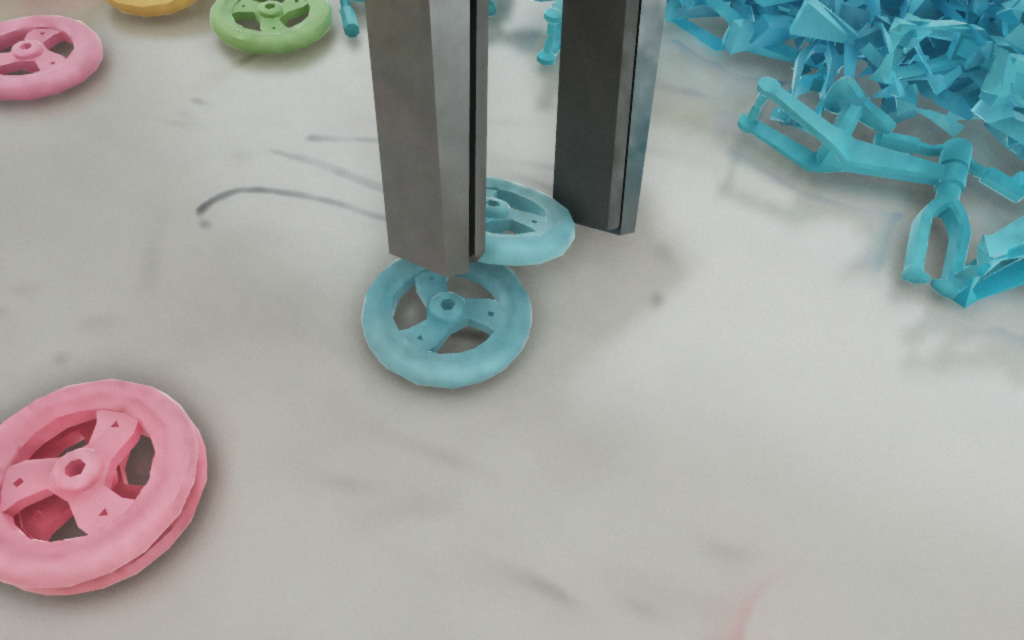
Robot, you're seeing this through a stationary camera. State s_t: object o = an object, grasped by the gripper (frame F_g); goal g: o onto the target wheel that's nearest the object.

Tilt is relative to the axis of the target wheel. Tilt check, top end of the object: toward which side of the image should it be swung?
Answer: Left
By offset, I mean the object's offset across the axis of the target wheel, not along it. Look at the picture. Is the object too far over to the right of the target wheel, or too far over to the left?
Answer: right
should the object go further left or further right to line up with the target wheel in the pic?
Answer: further left
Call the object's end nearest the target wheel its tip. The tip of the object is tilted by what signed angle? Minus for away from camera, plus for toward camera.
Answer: +21°
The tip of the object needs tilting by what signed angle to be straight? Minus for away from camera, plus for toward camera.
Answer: -21°
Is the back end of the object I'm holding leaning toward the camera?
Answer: No.
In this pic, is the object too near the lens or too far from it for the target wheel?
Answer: Too far
